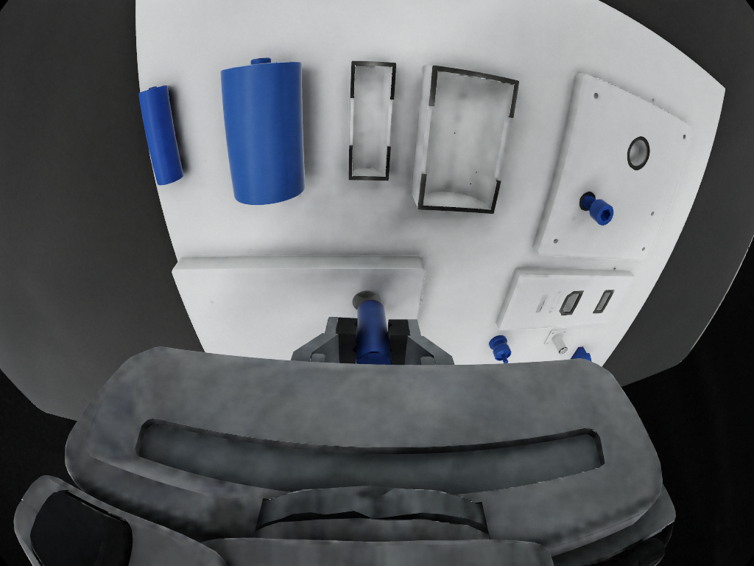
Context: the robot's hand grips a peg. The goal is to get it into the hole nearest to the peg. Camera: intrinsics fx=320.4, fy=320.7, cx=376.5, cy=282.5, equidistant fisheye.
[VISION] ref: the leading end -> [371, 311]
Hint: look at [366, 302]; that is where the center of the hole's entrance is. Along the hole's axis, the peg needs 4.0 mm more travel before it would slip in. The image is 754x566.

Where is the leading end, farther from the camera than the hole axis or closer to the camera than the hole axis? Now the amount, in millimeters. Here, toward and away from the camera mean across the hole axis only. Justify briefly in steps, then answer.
Leading end at [371, 311], hole at [366, 302]
Gap along the axis ≈ 4.0 mm
Pushed straight in, it lands at [370, 306]
Its miss has a component of 5.1 px farther from the camera
Scale that way ≈ 1.27 px/mm
Offset = 5.1 / 1.27 = 4.0 mm
Answer: 4.0 mm farther

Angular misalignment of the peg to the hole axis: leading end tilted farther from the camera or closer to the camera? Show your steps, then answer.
If it were straight, the peg would be seen about 43° from end-on
It's seen about 30° from end-on
Its tail end leans 43 - 30 = 13° closer to the camera, so its leading end points farther from the camera
Answer: farther

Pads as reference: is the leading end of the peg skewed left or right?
left

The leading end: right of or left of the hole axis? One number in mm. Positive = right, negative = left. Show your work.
Leading end at [371, 311], hole at [366, 302]
Gap along the axis ≈ 4.0 mm
Pushed straight in, it lands at [370, 306]
Its miss has a component of 3.5 px right
Scale that way ≈ 1.7 px/mm
Offset = 3.5 / 1.7 = 2.1 mm
Answer: 2.1

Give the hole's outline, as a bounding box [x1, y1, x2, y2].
[352, 290, 381, 312]

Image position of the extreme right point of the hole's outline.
[381, 301]

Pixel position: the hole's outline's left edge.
[352, 302]

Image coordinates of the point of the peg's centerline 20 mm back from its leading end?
[371, 330]

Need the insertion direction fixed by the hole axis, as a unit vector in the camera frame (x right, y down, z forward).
[-0.06, -0.61, 0.79]

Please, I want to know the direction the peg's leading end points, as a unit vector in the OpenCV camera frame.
[-0.04, -0.42, 0.91]

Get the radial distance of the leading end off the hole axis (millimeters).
4.5
